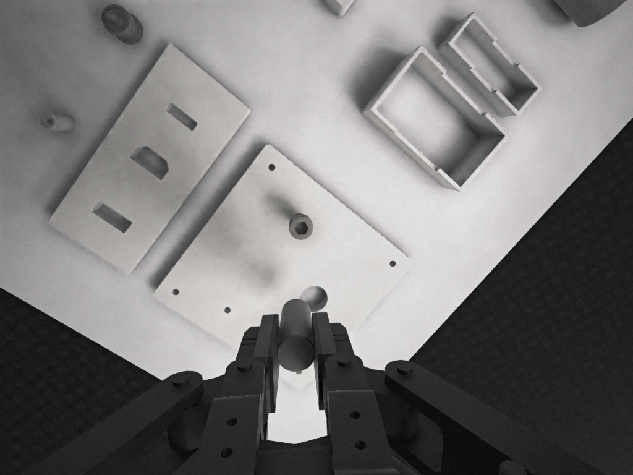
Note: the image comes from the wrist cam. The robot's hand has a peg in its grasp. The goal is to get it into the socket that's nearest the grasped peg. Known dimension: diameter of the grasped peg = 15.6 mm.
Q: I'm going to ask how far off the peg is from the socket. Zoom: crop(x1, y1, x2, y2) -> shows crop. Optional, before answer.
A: crop(250, 250, 420, 420)
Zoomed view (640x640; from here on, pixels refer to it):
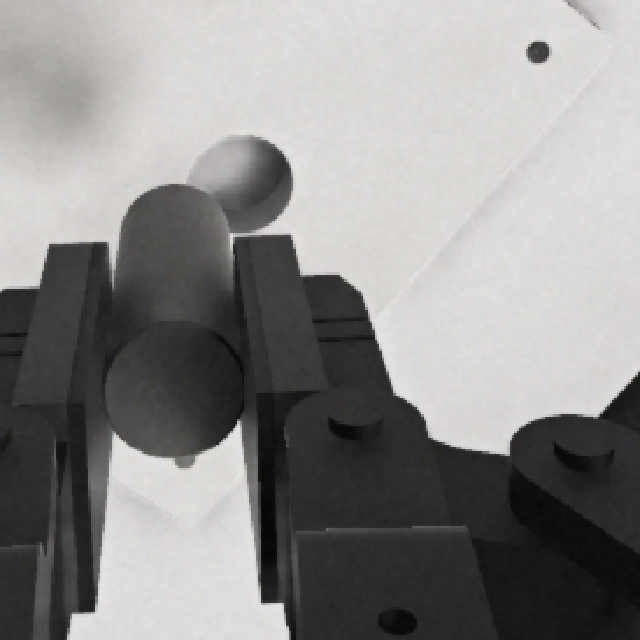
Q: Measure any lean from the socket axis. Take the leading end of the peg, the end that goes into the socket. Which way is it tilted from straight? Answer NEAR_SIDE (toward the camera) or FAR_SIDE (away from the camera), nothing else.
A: FAR_SIDE
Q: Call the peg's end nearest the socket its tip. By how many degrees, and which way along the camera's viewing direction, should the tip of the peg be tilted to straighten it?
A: 7° toward the camera
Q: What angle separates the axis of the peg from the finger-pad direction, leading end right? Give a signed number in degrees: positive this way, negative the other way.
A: 0
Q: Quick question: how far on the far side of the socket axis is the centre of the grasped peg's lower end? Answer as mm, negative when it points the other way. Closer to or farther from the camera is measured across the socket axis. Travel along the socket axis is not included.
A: -4
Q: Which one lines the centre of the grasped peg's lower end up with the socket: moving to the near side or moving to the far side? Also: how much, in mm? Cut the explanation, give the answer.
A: 4 mm to the far side
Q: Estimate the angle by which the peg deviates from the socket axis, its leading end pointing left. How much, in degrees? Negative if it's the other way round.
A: -1
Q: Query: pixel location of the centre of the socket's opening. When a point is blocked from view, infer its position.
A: (239, 185)
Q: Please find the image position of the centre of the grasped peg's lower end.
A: (174, 236)
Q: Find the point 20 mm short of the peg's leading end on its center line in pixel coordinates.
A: (174, 289)
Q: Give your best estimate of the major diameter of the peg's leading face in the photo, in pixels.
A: 110
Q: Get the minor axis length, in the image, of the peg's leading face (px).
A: 105
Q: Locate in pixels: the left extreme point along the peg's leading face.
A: (120, 244)
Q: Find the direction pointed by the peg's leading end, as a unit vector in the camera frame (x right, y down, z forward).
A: [-0.06, -0.13, 0.99]
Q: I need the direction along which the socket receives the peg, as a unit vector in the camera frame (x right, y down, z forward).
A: [-0.10, -0.25, 0.96]
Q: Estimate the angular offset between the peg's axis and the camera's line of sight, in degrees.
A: 19
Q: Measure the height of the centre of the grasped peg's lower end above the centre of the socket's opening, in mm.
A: 22
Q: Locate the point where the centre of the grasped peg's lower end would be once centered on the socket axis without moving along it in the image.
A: (252, 247)
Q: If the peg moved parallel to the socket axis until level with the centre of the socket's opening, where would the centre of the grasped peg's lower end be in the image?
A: (169, 173)
